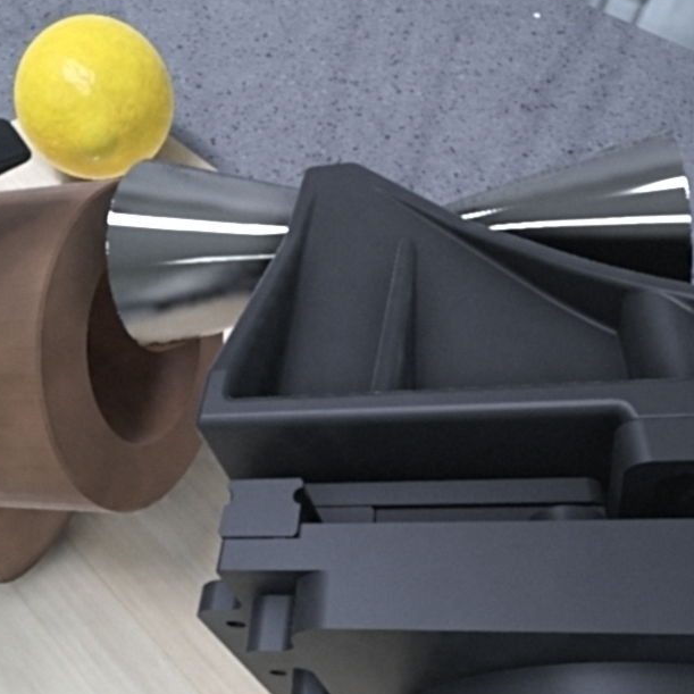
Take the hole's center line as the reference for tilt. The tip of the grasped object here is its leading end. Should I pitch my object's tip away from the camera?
Yes.

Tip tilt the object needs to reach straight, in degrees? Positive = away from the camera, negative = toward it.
+4°

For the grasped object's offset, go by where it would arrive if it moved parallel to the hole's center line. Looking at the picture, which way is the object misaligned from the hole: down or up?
Up

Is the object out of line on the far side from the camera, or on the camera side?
On the camera side, 8 mm.
